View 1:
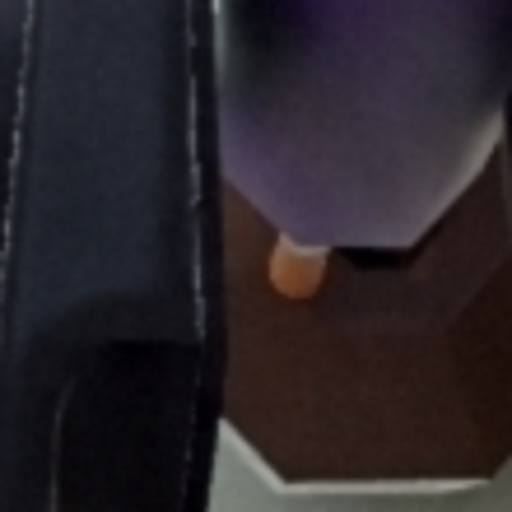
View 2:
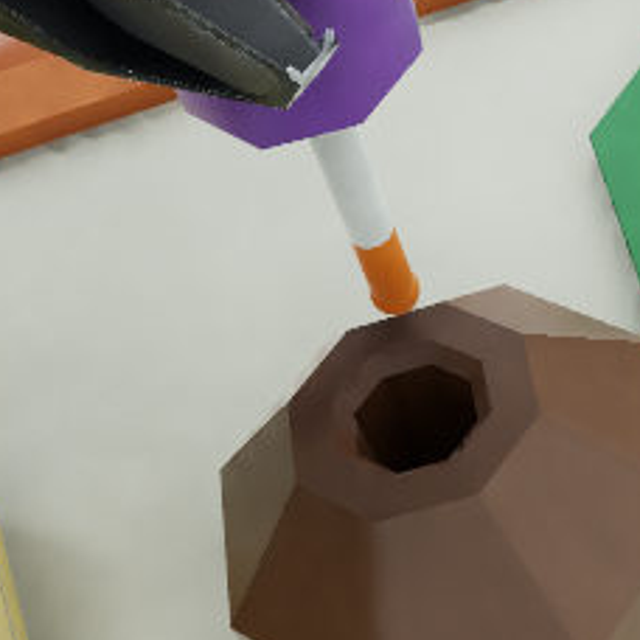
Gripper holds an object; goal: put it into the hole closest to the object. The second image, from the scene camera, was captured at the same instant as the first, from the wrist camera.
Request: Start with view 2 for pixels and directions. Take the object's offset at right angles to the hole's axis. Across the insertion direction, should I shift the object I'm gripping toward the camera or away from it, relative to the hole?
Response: I should shift it toward the camera.

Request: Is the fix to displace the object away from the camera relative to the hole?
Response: No

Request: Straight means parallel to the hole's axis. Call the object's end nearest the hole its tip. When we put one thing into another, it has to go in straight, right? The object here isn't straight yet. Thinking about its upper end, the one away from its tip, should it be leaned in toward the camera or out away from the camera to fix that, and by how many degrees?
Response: Out away from the camera, 9 degrees.

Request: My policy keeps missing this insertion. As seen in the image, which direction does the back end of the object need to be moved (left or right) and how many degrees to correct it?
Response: Left, 2 degrees

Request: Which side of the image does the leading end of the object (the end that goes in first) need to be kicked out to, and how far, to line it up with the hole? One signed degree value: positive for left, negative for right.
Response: -2°

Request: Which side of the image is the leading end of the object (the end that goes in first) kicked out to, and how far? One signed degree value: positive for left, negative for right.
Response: 2°
